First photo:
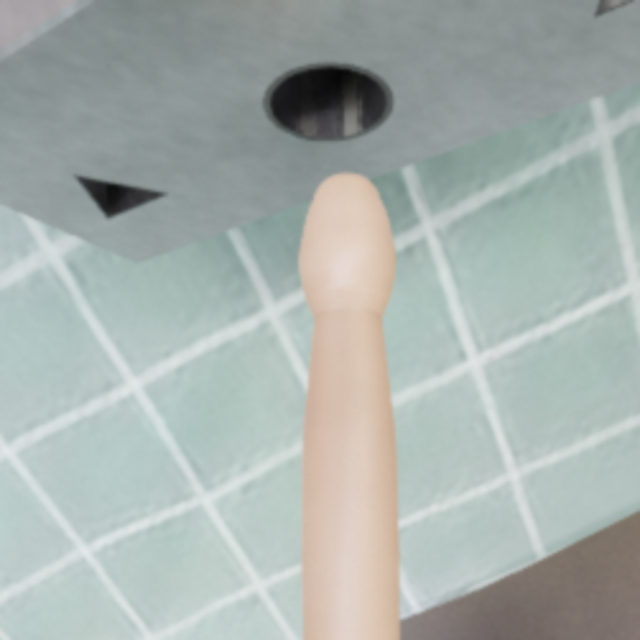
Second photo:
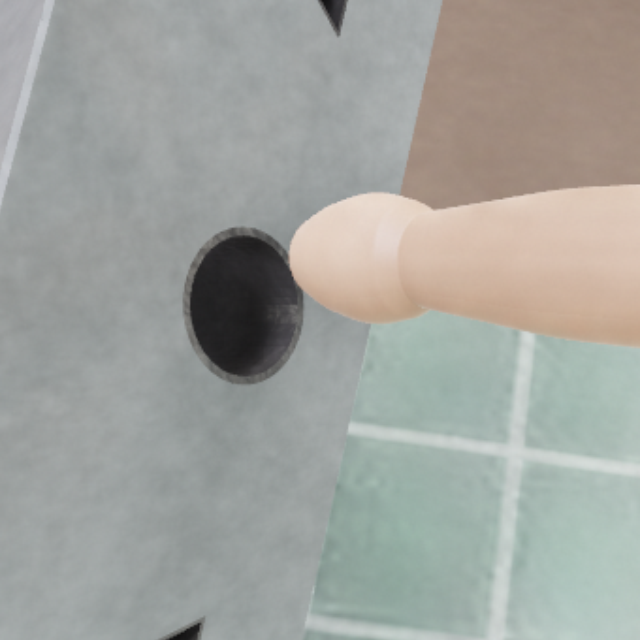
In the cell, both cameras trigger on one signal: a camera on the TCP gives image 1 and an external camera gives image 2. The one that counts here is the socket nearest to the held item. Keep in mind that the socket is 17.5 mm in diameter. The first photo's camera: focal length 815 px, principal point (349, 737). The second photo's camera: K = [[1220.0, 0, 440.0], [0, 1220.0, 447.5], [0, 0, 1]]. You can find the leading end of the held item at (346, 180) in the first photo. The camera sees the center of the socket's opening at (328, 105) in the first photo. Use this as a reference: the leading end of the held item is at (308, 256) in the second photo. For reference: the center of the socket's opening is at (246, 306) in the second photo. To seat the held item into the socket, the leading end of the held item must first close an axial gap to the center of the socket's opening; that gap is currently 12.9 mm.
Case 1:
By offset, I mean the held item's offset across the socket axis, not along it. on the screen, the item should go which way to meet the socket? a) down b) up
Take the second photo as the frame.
a
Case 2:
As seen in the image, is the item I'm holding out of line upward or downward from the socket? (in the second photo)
upward
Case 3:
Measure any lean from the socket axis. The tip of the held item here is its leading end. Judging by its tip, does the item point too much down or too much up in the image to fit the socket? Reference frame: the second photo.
up
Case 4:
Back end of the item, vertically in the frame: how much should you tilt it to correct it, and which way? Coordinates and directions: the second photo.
3°, up
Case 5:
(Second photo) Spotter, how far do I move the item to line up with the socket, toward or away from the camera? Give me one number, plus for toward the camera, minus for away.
-1.3 mm
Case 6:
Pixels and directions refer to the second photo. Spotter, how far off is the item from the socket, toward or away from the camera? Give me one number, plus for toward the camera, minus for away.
+1.3 mm
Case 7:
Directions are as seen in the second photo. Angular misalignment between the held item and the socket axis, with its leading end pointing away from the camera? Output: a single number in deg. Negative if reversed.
-1
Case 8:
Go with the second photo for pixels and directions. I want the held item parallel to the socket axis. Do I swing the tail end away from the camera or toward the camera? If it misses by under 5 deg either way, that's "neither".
neither
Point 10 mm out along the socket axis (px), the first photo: (330, 178)
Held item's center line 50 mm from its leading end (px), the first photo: (350, 533)
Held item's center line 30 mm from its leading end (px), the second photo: (516, 263)
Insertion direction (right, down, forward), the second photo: [-0.76, -0.08, 0.65]
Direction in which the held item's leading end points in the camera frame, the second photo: [-0.77, -0.12, 0.62]
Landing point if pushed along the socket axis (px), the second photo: (236, 259)
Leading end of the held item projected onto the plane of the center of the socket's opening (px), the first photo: (344, 81)
